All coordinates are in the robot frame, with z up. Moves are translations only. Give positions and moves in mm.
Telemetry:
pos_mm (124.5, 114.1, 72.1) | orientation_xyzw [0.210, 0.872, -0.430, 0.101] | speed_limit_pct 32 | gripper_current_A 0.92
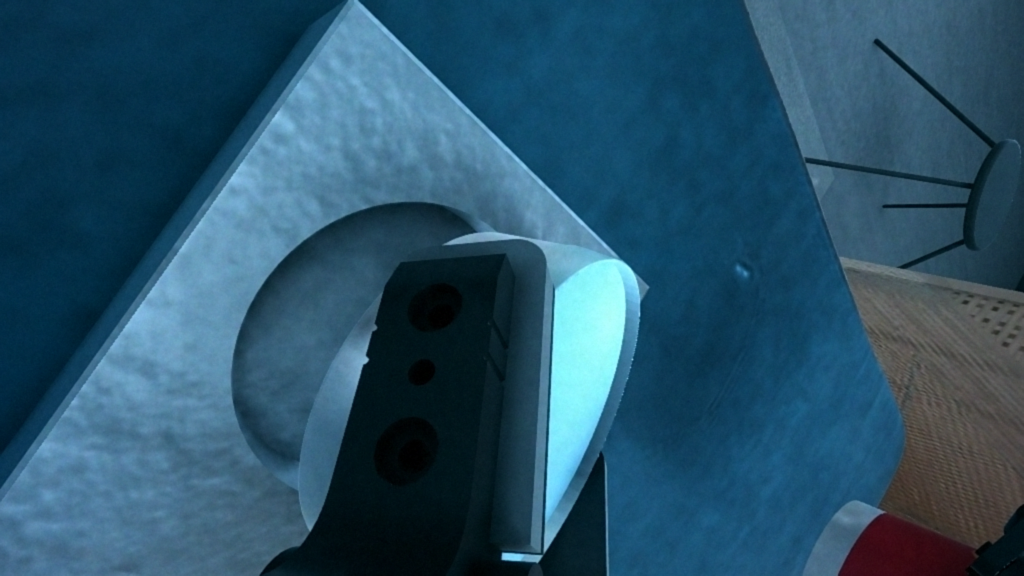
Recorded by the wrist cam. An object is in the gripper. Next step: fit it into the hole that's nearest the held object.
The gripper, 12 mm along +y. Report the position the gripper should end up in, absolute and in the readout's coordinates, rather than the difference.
(124.5, 126.1, 72.1)

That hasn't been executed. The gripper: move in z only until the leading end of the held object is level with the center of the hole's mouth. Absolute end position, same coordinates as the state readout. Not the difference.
(124.5, 114.1, 50.4)
